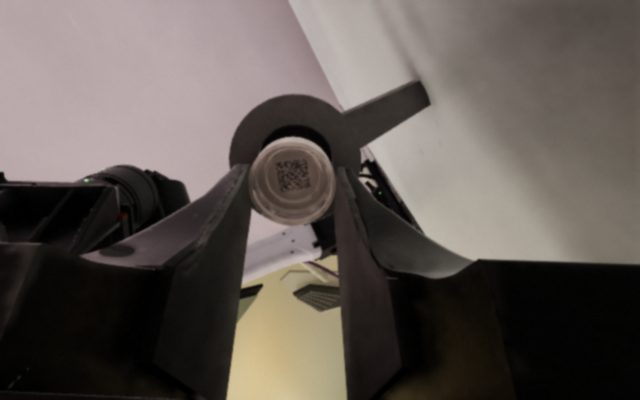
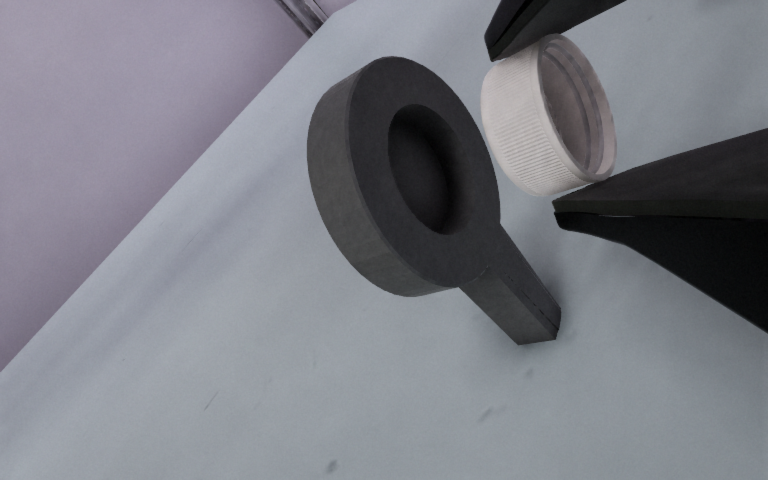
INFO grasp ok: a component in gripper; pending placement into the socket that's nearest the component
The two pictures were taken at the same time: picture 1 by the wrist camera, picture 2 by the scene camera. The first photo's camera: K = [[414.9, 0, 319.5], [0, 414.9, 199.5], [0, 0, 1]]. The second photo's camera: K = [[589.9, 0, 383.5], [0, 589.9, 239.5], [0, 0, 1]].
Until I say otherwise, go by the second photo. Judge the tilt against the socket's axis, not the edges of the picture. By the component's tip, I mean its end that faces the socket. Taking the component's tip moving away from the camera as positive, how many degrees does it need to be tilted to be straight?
-2.8°
